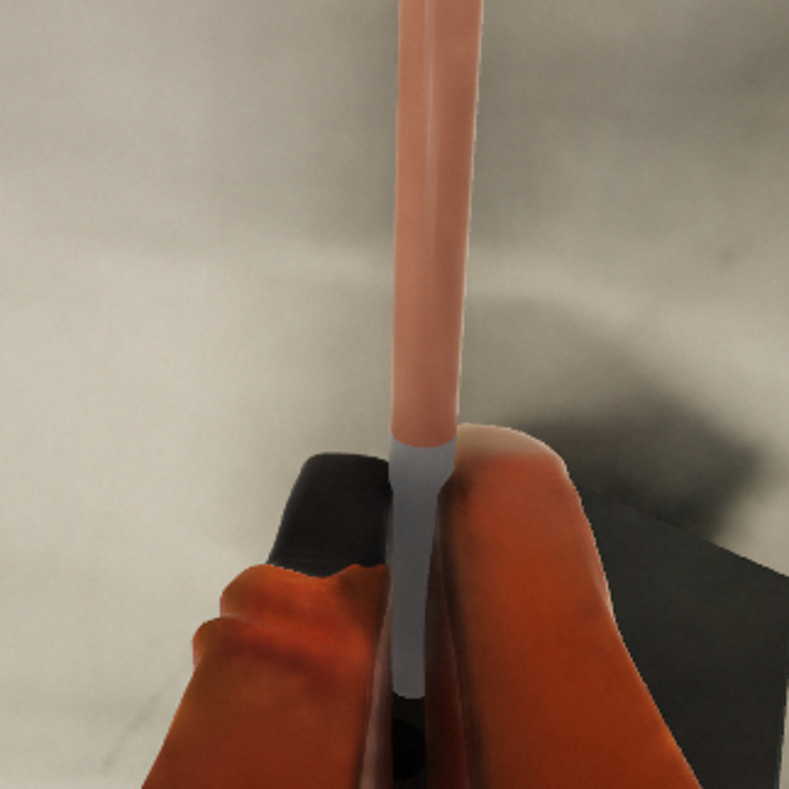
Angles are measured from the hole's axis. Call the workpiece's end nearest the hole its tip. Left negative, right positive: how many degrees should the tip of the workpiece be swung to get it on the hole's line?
-11°

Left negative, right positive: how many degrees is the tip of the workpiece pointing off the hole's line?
11°

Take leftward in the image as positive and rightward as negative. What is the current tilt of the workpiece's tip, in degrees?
-11°
